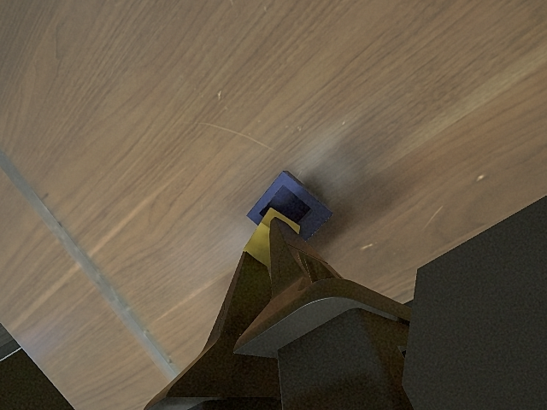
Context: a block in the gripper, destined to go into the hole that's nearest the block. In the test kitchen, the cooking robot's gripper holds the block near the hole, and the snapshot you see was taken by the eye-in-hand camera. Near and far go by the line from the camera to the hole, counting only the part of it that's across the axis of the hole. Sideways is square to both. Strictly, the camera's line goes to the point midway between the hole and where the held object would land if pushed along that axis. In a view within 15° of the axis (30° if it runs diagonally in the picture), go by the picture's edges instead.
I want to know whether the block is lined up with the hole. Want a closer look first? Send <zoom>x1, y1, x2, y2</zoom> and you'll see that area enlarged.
<zoom>190, 150, 340, 300</zoom>
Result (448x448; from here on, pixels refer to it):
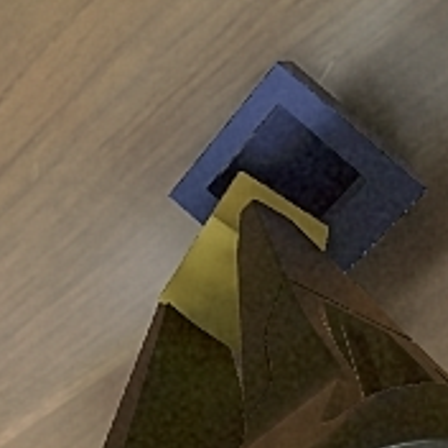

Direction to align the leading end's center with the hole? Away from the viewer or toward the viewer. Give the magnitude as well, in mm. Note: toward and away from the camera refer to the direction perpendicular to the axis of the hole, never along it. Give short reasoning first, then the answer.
Leading end at x=259, y=235, hole at x=285, y=185
Gap along the axis ≈ 3.0 mm
Pushed straight in, it lands at x=261, y=232
Its miss has a component of 52.8 px away from the viewer
Scale that way ≈ 3.93 px/mm
Offset = 52.8 / 3.93 = 13.4 mm
Answer: 13.4 mm toward

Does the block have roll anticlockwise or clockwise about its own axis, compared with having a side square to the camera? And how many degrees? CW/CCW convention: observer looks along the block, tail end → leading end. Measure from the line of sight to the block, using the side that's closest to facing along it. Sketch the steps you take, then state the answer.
Across its leading end, its midline runs from x=216, y=208 to x=301, y=263
Square to the camera, that would run from x=213, y=214 to x=305, y=257
So it's rolled about 10° clockwise
Answer: 10° clockwise

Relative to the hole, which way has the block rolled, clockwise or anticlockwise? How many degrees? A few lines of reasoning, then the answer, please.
Across its leading end, its midline runs from x=216, y=208 to x=301, y=263
Matched to the hole, that would run from x=219, y=203 to x=298, y=267
So it's rolled about 7° anticlockwise
Answer: 7° anticlockwise

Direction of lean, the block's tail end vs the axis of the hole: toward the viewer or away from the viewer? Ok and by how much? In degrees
10° away

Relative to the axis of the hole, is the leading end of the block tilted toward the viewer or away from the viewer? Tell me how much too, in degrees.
10° toward

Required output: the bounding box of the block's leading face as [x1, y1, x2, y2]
[193, 169, 330, 297]

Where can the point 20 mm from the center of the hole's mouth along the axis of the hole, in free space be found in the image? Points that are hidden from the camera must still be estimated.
x=274, y=206

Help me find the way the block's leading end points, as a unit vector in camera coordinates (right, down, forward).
[0.23, -0.35, 0.91]

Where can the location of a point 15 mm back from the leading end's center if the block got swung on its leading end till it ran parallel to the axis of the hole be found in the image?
x=248, y=258
